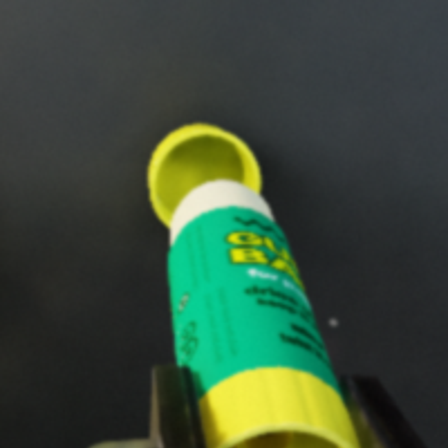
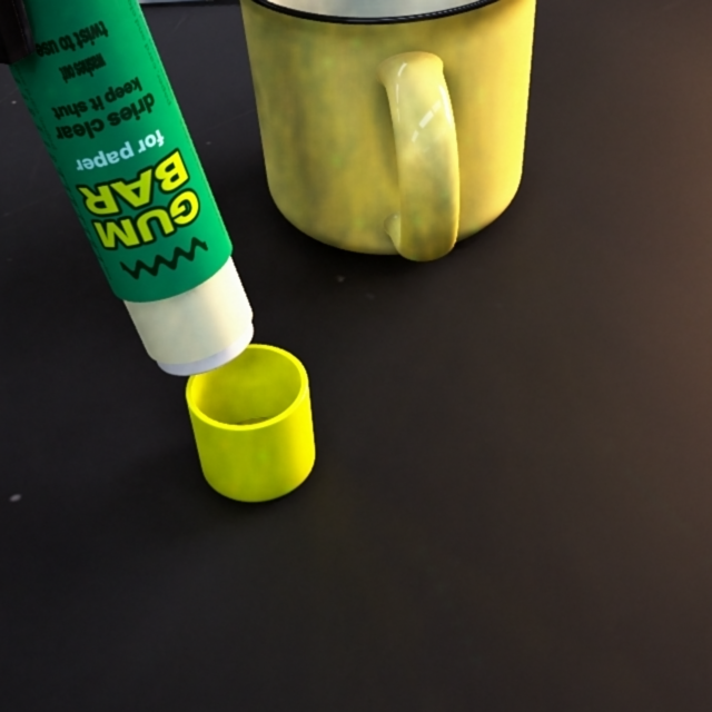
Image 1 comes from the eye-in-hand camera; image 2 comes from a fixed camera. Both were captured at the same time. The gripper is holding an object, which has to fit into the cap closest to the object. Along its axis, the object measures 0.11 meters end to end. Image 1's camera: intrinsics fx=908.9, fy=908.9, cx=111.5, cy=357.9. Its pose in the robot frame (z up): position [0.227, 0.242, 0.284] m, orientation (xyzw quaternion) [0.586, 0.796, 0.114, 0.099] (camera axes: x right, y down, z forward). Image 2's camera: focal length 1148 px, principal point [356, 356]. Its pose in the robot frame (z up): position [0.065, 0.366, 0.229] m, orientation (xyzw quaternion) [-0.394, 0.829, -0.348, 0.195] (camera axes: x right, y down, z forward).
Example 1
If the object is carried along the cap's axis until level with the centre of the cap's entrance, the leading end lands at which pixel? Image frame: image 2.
[212, 380]
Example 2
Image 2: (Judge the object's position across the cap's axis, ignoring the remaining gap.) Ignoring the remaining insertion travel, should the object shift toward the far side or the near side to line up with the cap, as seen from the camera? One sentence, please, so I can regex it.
It should shift toward the near side.
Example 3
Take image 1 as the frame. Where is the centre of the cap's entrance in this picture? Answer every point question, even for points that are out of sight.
[205, 185]
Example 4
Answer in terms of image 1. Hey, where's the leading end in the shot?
[219, 223]
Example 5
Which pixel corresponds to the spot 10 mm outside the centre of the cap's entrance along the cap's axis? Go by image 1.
[207, 190]
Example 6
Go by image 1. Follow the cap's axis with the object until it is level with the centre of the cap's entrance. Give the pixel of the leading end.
[216, 216]
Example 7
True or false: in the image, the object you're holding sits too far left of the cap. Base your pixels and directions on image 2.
True
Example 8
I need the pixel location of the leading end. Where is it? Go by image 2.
[205, 346]
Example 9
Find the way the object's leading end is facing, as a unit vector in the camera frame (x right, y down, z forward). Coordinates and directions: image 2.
[0.27, 0.79, 0.55]
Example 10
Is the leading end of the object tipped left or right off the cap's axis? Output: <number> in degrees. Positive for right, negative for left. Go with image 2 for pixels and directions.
+11
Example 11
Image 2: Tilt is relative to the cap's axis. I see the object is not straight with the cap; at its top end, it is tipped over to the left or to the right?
It is tipped to the left.
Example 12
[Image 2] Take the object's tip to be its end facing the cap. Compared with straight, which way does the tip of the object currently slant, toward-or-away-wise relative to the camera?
Toward the camera
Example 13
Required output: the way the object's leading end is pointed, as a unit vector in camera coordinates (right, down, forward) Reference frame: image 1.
[0.01, -0.53, 0.85]
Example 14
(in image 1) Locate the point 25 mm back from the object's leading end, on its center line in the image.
[229, 265]
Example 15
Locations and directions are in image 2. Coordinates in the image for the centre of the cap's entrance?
[246, 385]
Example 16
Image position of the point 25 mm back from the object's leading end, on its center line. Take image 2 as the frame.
[169, 260]
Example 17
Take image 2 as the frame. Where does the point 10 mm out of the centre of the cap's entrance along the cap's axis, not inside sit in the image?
[242, 356]
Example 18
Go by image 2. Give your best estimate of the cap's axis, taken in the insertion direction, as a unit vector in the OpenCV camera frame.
[0.05, 0.73, 0.68]
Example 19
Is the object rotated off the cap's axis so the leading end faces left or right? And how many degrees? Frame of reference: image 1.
1° left
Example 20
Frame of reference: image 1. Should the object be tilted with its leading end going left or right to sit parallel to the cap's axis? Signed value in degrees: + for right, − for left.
+1
